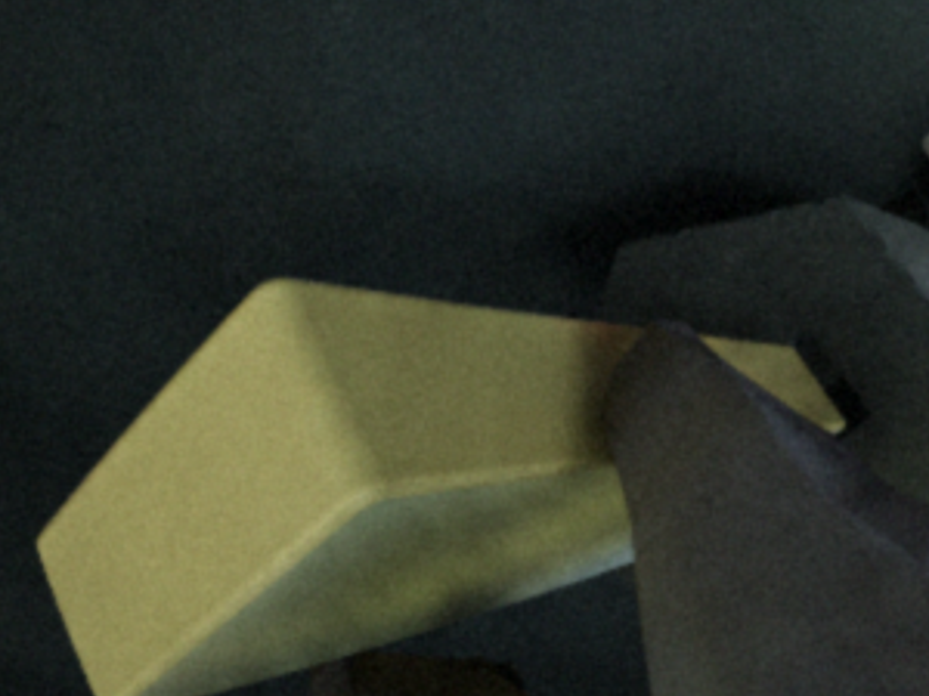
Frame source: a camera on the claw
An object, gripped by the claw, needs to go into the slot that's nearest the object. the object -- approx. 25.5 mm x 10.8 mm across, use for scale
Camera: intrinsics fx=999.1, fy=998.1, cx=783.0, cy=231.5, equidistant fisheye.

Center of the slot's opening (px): [753, 441]
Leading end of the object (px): [733, 449]
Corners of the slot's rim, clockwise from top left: [647, 463], [807, 327], [872, 414], [703, 547]
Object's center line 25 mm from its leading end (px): [636, 465]
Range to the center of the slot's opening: 11.9 cm
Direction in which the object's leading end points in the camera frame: [0.30, 0.14, 0.94]
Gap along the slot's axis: 5.9 mm
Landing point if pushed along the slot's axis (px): [754, 444]

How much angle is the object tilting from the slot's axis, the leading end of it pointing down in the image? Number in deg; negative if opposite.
1

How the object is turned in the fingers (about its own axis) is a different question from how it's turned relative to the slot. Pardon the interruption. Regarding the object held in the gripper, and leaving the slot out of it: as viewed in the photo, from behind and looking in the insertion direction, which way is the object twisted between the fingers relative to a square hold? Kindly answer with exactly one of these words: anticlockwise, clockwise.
clockwise

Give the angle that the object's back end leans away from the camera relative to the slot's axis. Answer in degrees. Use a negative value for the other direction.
-6
